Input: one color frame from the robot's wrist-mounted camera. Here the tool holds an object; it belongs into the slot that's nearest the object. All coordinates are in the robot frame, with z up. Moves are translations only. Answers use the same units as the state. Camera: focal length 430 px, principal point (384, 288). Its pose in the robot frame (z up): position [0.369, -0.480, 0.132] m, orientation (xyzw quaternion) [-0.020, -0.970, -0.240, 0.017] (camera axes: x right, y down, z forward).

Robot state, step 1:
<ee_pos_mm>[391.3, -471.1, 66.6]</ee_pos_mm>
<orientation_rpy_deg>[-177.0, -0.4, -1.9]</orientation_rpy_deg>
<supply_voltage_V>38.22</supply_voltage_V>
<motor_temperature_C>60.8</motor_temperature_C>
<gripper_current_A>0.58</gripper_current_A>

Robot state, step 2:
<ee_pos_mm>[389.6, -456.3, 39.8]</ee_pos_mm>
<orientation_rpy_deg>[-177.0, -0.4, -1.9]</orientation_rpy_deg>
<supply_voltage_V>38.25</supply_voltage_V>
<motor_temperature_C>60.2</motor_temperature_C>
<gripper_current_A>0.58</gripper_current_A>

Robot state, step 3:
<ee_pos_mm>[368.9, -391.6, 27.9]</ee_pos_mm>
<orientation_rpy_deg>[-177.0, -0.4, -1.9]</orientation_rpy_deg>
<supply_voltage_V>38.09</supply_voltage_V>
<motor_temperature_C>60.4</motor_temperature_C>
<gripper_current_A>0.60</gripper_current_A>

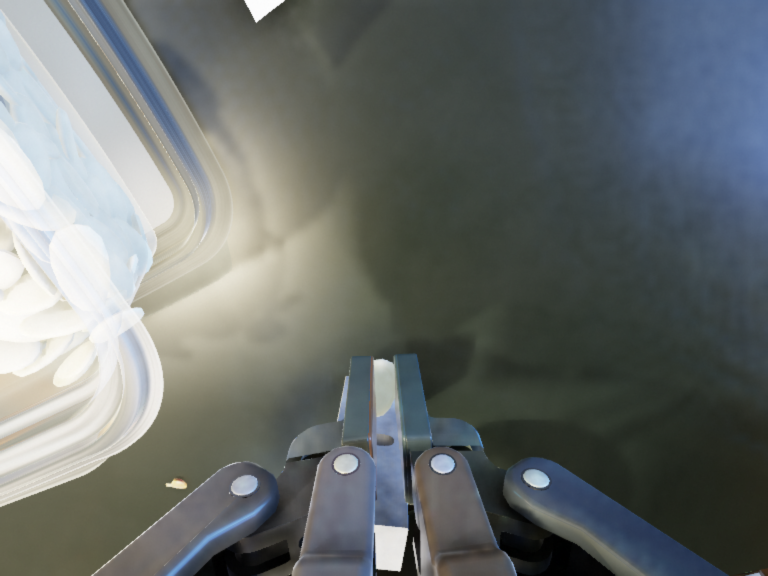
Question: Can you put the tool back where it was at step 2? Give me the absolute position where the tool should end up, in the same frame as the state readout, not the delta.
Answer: [389.6, -456.3, 39.8]
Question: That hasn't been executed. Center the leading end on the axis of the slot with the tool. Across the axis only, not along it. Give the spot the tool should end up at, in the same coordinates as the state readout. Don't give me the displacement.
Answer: [369.1, -391.6, 28.7]
